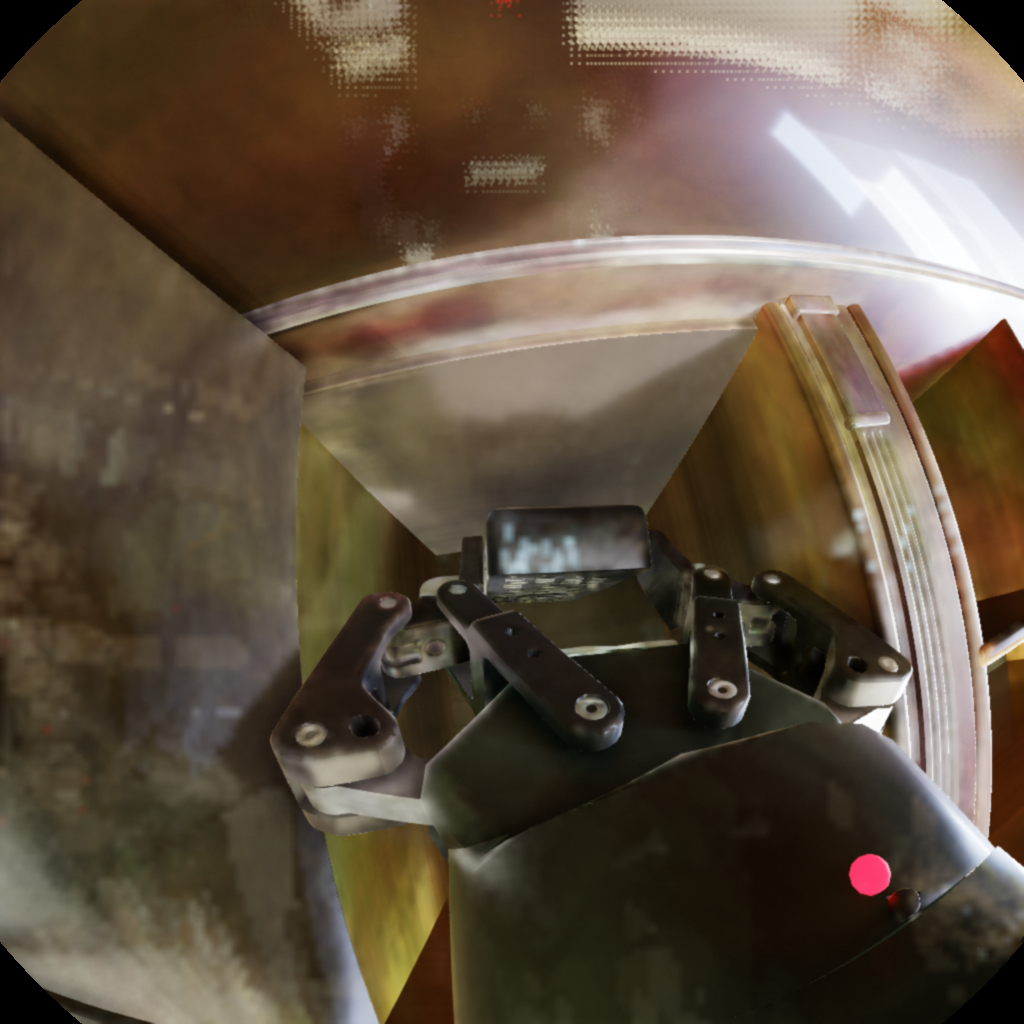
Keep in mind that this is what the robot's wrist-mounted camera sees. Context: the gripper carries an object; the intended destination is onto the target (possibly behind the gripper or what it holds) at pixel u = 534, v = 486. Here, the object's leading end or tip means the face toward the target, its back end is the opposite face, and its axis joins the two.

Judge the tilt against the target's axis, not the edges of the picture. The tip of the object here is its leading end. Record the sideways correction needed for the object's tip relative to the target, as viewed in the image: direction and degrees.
Left, 6°
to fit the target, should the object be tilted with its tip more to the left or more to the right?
left
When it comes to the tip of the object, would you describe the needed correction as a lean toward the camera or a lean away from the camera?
Away
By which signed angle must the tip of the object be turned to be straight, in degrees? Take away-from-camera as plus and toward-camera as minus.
+3°
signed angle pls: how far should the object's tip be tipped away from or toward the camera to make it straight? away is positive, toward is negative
+3°
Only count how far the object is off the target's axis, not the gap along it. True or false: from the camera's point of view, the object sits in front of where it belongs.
True
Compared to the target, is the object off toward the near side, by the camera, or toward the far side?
Toward the near side, 12.6 mm.
